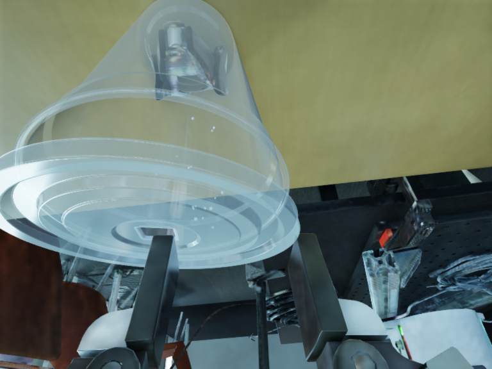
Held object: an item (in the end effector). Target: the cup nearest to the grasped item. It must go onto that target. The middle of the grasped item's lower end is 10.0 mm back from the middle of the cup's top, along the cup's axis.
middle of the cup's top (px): (164, 200)
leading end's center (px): (159, 223)
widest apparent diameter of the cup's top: 278 px
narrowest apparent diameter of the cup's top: 160 px
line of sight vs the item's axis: 70°
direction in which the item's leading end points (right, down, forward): [0.00, -0.87, 0.49]
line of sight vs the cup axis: 56°
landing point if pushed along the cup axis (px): (163, 200)

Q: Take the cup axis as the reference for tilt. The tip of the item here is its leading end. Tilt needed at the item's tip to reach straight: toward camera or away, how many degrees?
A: Away, 9°

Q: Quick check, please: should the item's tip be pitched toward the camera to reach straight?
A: No

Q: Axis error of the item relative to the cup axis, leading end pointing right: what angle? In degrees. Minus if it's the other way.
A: 0

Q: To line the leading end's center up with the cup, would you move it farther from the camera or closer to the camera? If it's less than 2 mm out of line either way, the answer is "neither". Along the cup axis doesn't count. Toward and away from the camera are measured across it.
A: neither
